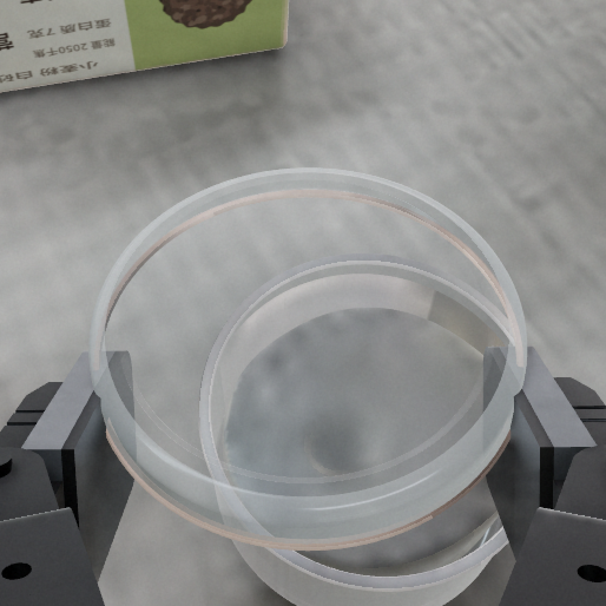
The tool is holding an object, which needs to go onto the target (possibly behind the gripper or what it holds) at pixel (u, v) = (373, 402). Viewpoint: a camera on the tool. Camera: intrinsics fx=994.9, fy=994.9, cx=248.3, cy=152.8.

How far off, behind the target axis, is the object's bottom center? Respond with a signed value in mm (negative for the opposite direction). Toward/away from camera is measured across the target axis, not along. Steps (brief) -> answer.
Bottom at (305, 344), target at (373, 402)
Gap along the axis ≈ 24.1 mm
Pushed straight on, it lands at (301, 409)
Its miss has a component of 18.4 px toward the viewer
Scale that way ≈ 5.66 px/mm
Offset = 18.4 / 5.66 = 3.3 mm
So: -3.3
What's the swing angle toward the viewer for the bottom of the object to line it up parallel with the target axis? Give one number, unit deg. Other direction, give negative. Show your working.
Bottom at (305, 344)
10 mm back along its center line: (303, 301)
If it were straight, that would be at (307, 312)
The difference has a component of 11.0 px away from the viewer
At about 6.36 px/mm, that's 11.0 / 6.36 = 1.7 mm
Its back end leans asin(1.7 / 10) = 10° that way, so its bottom points toward the viewer
So: -10
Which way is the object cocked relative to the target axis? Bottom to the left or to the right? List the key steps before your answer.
Bottom at (305, 344)
10 mm back along its center line: (303, 301)
If it were straight, that would be at (307, 312)
The difference has a component of 5.8 px to the left
At about 7.15 px/mm, that's 5.8 / 7.15 = 0.8 mm
Its back end leans asin(0.8 / 10) = 5° that way, so its bottom points to the right
So: Right
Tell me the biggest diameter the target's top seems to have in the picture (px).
364
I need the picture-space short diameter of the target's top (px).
333
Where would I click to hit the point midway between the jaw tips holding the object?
(307, 415)
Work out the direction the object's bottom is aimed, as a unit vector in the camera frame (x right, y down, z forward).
[0.07, 0.74, 0.67]
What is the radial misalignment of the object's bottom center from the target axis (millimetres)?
12.2
